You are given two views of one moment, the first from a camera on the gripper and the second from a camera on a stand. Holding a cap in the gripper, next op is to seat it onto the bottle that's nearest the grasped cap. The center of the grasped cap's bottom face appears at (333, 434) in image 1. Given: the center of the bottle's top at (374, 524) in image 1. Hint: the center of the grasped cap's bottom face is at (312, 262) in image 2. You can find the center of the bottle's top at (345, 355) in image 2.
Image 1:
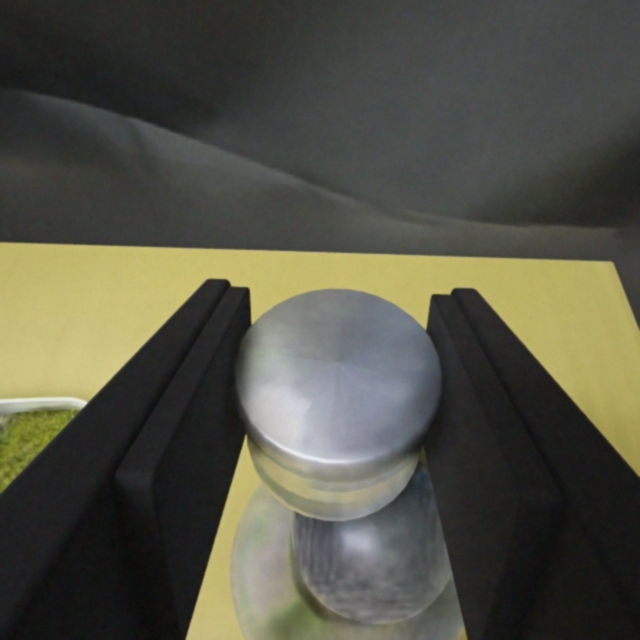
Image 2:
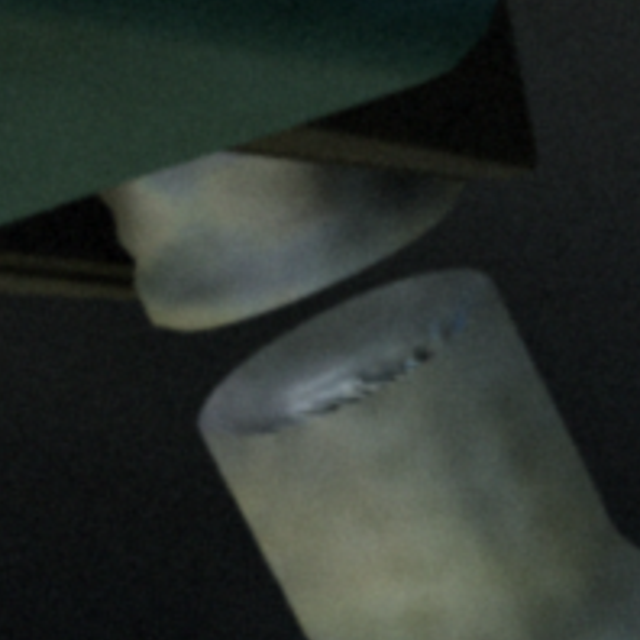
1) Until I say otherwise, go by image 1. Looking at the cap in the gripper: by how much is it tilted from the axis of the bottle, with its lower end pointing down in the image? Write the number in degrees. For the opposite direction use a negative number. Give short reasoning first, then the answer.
Lower end at (333, 434)
20 mm back along its center line: (337, 371)
If it were straight, that would be at (339, 386)
The difference has a component of 15.9 px up in the image
At about 6.7 px/mm, that's 15.9 / 6.7 = 2.4 mm
Its top leans asin(2.4 / 20) = 7° that way, so its lower end points down in the image
Answer: +7

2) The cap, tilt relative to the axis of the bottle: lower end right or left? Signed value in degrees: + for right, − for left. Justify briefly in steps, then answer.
Lower end at (333, 434)
20 mm back along its center line: (337, 371)
If it were straight, that would be at (339, 386)
The difference has a component of 1.9 px left
At about 7.31 px/mm, that's 1.9 / 7.31 = 0.3 mm
Its top leans asin(0.3 / 20) = 1° that way, so its lower end points right
Answer: +1

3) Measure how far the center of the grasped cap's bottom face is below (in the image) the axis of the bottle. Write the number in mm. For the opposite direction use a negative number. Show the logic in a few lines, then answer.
Lower end at (333, 434), bottle at (374, 524)
Gap along the axis ≈ 3.8 mm
Pushed straight on, it lands at (332, 441)
Its miss has a component of 83.1 px up in the image
Scale that way ≈ 6.04 px/mm
Offset = 83.1 / 6.04 = 13.8 mm
Answer: -13.8
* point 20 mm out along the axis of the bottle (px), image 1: (392, 500)
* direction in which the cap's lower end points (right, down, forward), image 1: [0.00, 0.63, 0.78]
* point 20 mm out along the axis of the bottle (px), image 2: (238, 146)
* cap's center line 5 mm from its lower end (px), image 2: (288, 208)
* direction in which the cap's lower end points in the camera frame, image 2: [0.41, 0.89, 0.21]
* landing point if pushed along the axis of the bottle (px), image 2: (332, 300)

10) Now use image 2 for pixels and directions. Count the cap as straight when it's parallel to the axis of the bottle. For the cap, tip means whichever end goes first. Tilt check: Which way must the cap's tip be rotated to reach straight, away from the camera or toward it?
The tip must be rotated 6° away from the camera.

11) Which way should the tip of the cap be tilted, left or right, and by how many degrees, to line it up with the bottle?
Right, 3 degrees
